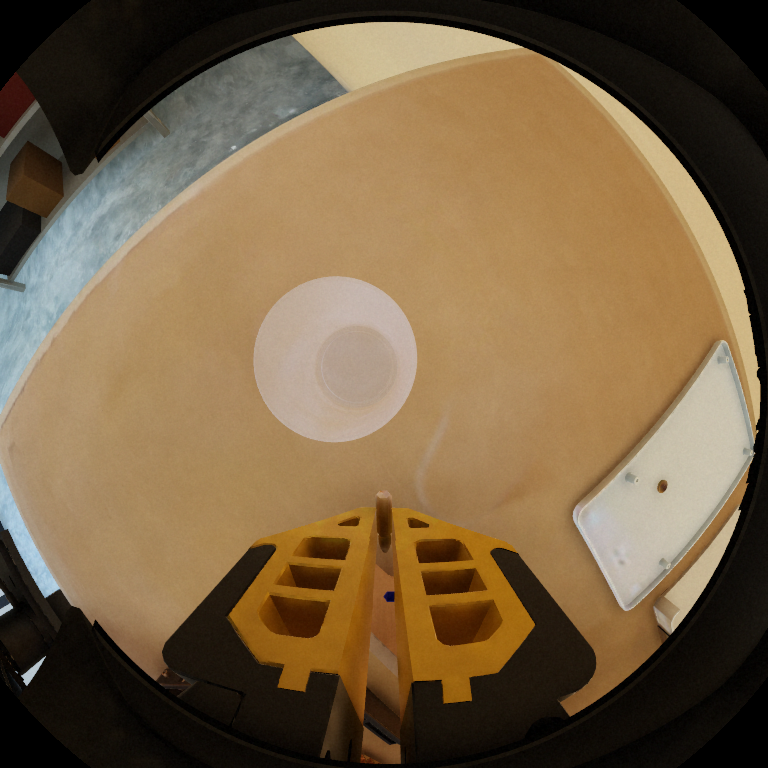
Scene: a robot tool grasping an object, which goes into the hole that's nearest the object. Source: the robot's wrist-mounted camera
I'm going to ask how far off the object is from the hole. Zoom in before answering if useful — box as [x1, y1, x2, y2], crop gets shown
[280, 440, 490, 650]
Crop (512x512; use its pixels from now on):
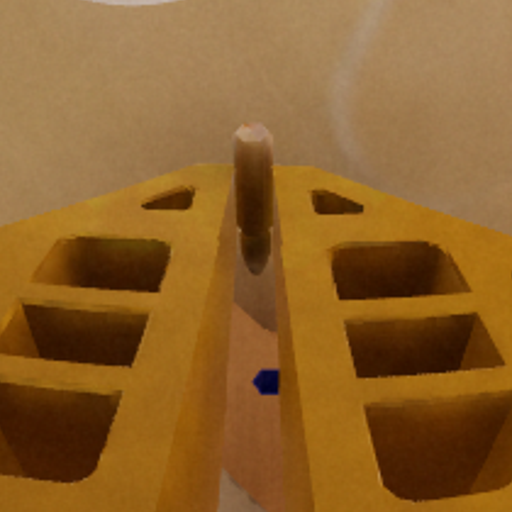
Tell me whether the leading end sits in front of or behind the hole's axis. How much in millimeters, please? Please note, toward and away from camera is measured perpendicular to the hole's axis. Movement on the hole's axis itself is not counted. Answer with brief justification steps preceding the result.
Leading end at (256, 270), hole at (270, 381)
Gap along the axis ≈ 34.2 mm
Pushed straight in, it lands at (256, 397)
Its miss has a component of 16.0 px toward the viewer
Scale that way ≈ 5.05 px/mm
Offset = 16.0 / 5.05 = 3.2 mm
=> 3.2 mm in front
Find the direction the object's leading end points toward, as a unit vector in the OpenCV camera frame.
[0.02, 0.92, 0.40]
